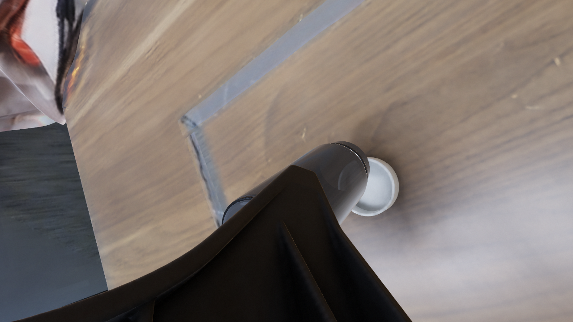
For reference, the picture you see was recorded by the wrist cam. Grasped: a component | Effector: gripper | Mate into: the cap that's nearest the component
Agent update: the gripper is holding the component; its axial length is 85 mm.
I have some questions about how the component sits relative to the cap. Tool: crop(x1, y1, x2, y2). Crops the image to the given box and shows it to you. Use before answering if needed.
crop(260, 80, 440, 260)
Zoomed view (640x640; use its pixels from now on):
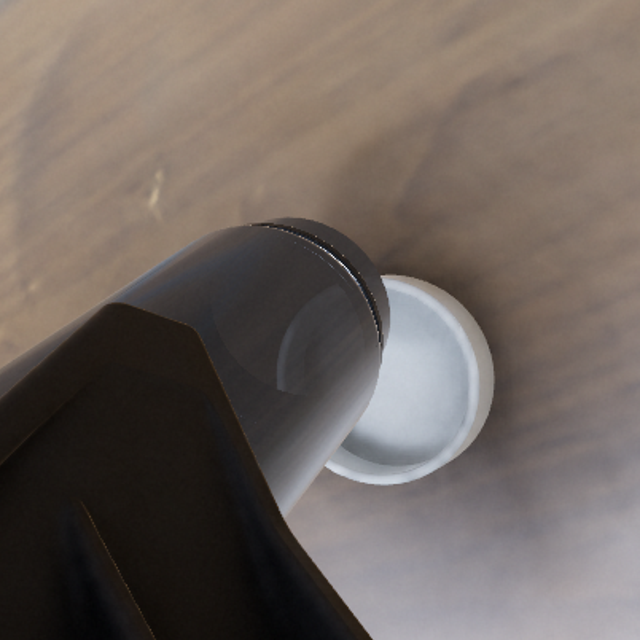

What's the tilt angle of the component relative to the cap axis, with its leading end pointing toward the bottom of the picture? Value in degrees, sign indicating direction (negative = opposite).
-16

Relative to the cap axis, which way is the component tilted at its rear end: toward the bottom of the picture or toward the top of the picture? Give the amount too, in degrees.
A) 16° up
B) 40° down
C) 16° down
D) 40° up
C

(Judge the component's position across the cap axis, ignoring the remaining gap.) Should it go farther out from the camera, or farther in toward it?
Farther in toward the camera, 3.0 mm.

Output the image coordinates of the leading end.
(296, 308)

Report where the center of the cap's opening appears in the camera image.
(371, 381)

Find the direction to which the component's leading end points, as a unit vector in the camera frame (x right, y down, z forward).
[0.49, -0.31, 0.81]

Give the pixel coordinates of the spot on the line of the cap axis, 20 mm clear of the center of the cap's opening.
(328, 394)

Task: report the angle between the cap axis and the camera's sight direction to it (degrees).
20°

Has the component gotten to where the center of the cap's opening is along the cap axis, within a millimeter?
no

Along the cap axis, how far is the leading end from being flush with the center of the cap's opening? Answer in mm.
17.1 mm

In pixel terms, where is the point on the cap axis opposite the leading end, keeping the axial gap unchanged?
(335, 392)

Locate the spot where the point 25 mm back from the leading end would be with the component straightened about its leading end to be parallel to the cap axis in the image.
(227, 318)

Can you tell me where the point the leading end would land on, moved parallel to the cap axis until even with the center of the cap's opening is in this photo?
(335, 303)
